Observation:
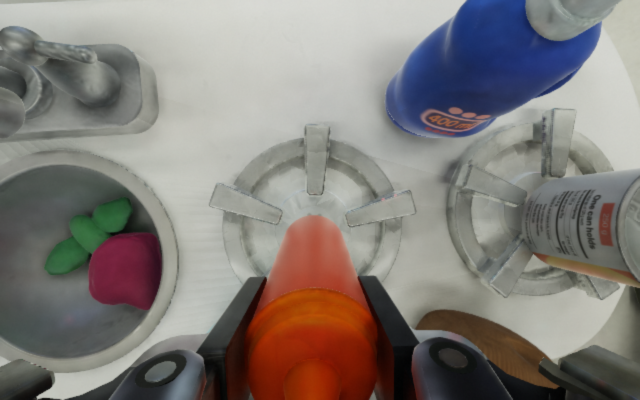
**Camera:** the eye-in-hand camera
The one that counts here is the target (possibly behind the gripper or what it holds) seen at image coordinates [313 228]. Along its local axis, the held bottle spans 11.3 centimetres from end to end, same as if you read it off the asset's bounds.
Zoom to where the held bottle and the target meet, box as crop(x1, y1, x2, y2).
crop(200, 110, 490, 400)
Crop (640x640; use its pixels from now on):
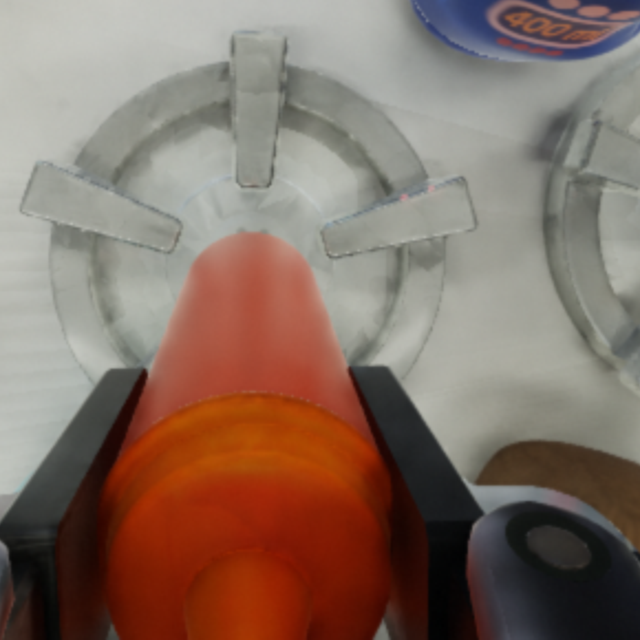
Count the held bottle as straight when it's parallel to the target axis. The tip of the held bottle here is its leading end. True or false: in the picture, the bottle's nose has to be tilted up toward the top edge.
False
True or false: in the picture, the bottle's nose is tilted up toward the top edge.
True
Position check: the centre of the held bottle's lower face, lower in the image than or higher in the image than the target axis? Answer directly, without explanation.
lower
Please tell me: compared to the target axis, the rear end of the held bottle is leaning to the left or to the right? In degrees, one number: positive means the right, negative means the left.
-1
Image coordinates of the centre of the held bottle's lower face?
x=250, y=296
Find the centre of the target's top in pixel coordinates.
x=250, y=261
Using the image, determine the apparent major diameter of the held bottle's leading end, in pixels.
134 px
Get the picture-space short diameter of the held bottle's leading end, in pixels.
128 px
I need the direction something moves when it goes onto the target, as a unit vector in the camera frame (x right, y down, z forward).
[-0.04, -0.02, 1.00]
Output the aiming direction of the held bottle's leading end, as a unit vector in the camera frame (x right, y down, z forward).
[-0.02, -0.13, 0.99]
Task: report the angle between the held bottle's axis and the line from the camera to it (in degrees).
18°
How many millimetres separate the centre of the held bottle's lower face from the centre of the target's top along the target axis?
Hard to tell from nearly end-on: probably 22 to 41 mm. A side view would settle it.
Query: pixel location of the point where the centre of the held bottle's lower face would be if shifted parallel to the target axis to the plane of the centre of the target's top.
x=249, y=276
